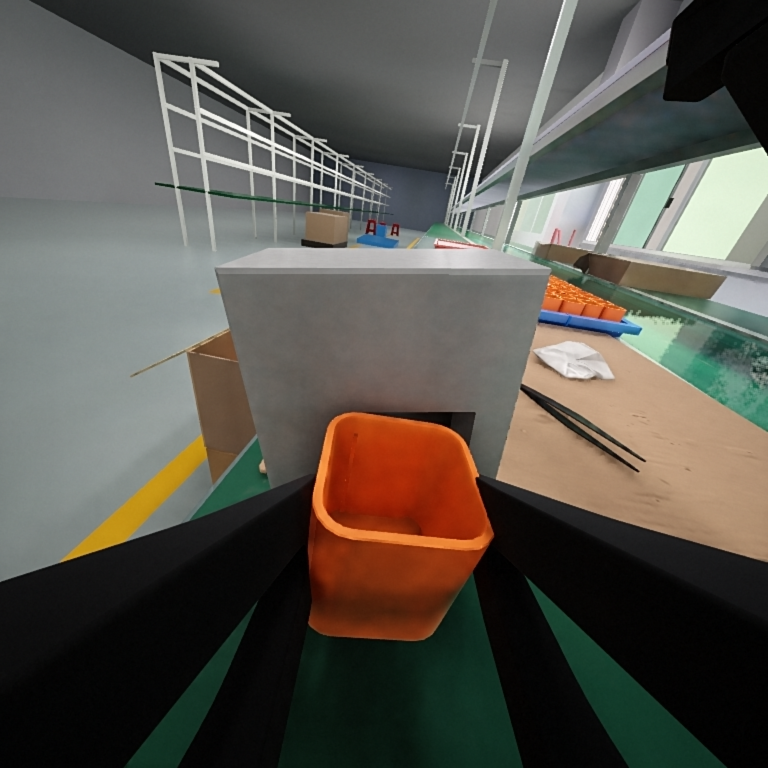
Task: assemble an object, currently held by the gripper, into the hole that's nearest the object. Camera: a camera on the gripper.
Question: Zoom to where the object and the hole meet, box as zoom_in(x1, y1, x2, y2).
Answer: zoom_in(220, 350, 540, 670)
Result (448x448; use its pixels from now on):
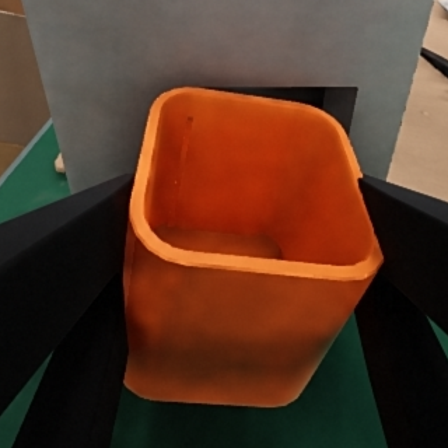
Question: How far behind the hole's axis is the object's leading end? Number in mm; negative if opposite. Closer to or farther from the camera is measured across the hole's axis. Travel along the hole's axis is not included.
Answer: -1.7
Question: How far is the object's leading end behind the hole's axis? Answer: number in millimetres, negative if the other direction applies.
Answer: -1.7
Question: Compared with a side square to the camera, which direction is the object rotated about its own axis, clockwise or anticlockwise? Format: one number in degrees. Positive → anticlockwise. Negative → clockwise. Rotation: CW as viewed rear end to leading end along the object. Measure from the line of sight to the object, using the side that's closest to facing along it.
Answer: -13
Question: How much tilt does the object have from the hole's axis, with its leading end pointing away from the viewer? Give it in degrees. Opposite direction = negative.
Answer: 0
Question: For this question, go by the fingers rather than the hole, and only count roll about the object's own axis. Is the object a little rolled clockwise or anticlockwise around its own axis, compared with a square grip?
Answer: clockwise
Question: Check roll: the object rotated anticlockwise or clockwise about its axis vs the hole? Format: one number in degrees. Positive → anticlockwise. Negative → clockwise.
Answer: -11
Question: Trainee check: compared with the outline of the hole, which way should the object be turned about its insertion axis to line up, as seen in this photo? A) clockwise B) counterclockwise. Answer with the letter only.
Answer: B
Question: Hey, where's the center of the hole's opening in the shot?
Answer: (261, 162)
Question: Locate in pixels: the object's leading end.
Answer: (229, 166)
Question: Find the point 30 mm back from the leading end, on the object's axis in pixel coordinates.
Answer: (235, 334)
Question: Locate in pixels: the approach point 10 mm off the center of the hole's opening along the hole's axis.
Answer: (266, 202)
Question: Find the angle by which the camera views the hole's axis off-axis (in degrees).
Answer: 45°
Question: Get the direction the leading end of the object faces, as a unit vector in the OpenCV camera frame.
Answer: [-0.02, -0.49, 0.87]
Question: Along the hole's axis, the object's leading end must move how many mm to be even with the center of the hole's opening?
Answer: 2.3 mm
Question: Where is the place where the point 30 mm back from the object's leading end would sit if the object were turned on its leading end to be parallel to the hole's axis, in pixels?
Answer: (234, 335)
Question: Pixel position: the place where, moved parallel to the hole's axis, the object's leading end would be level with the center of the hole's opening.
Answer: (229, 157)
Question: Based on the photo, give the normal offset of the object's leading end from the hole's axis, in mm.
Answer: 6.6 mm
